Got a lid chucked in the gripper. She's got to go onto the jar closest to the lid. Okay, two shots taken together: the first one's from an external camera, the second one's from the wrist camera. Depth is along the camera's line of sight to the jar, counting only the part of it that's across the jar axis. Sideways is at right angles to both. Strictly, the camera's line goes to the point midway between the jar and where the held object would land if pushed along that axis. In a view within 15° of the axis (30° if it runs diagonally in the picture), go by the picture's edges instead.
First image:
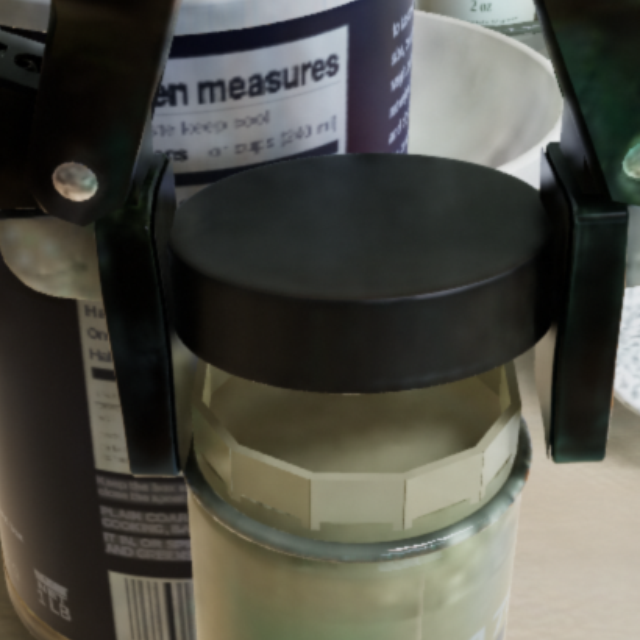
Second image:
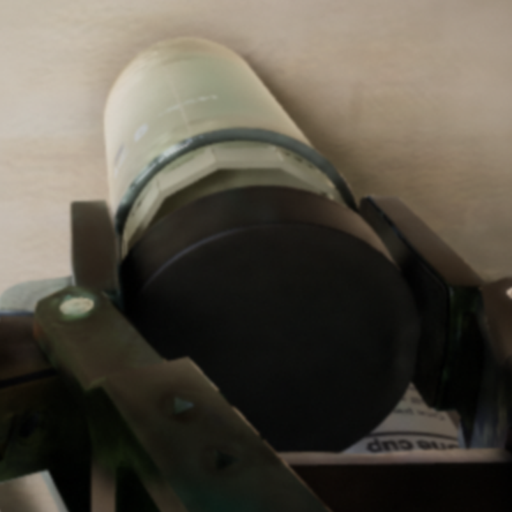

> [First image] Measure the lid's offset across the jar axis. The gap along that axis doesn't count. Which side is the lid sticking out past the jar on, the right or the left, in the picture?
right
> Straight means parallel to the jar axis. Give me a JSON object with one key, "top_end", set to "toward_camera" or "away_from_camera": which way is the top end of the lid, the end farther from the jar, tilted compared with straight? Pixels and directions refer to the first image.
{"top_end": "away_from_camera"}
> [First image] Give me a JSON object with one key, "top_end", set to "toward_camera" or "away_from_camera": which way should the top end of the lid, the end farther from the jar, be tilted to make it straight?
{"top_end": "toward_camera"}
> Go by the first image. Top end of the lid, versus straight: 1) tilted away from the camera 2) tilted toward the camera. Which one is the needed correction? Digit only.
2
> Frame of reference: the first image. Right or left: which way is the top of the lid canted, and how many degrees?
Left, 3 degrees
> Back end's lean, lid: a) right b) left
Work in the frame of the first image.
b
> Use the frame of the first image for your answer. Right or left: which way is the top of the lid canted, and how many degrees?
Left, 3 degrees
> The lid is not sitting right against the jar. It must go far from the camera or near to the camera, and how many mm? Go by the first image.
Near to the camera, by 3 mm.
